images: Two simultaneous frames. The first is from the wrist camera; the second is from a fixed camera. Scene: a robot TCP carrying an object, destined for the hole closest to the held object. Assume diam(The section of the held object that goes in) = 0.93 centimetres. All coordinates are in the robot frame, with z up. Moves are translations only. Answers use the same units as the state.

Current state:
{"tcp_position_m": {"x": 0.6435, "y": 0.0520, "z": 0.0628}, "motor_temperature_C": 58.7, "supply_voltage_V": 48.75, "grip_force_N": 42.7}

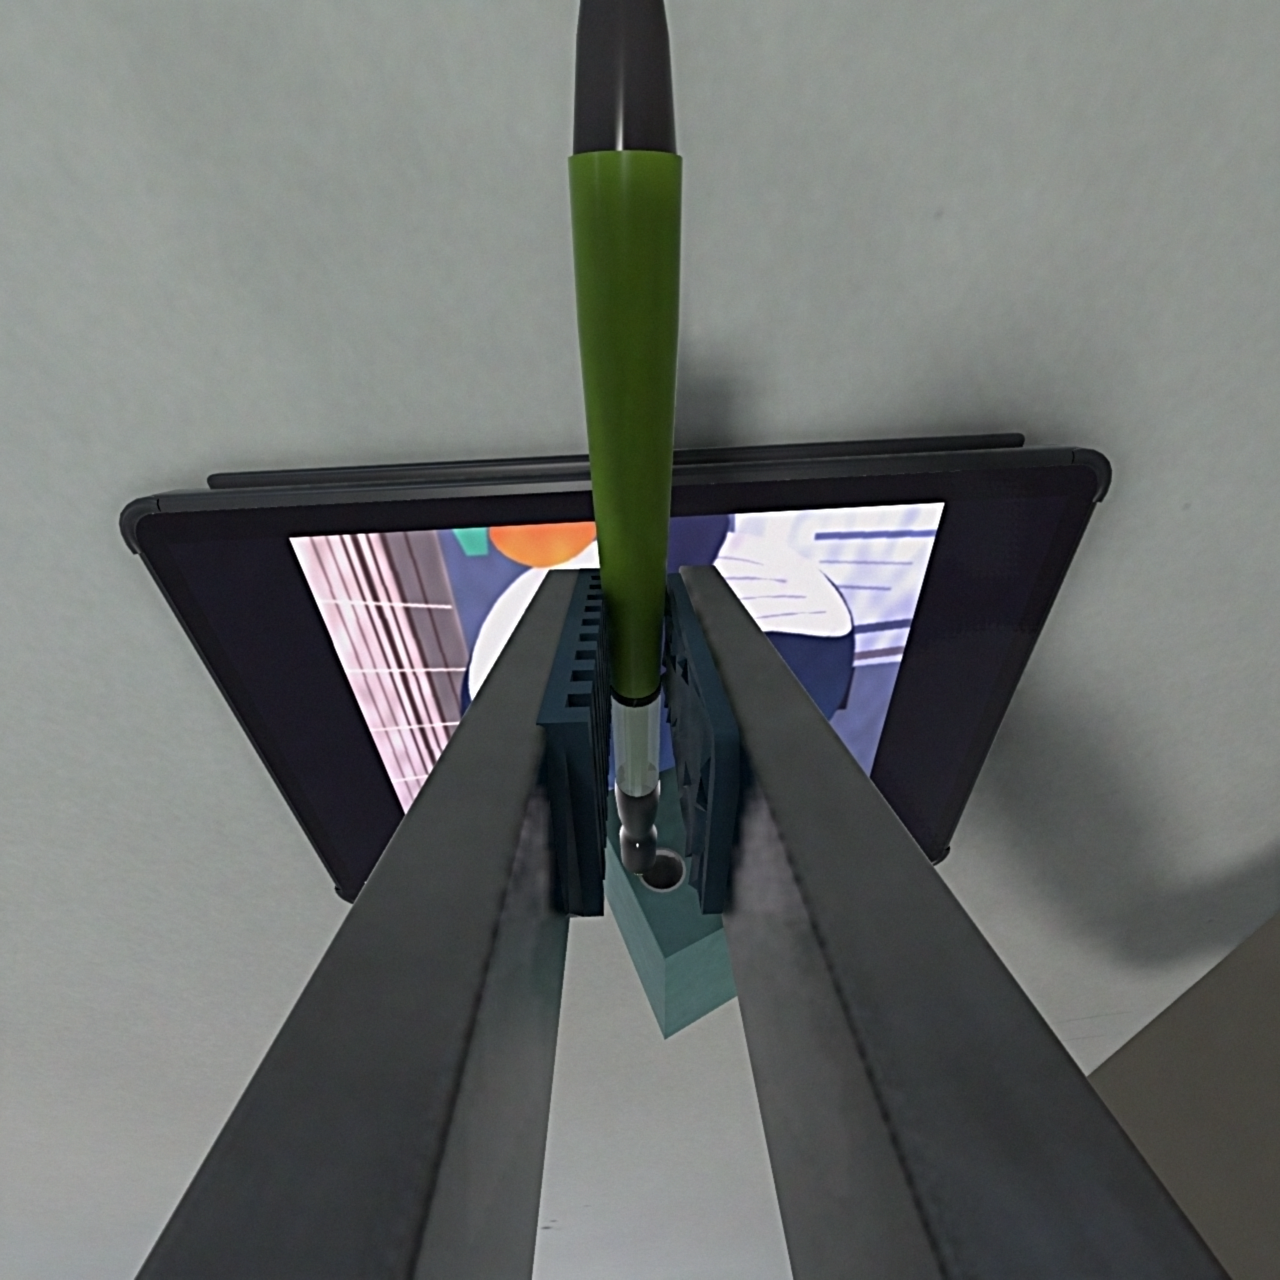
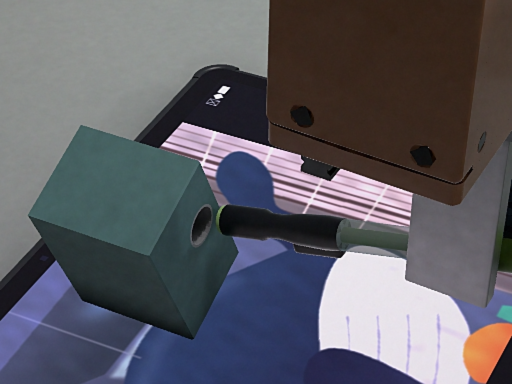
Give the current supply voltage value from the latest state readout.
48.75 V
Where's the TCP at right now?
{"x": 0.6435, "y": 0.0520, "z": 0.0628}
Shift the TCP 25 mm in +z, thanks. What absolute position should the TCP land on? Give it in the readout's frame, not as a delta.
{"x": 0.6435, "y": 0.0520, "z": 0.0878}
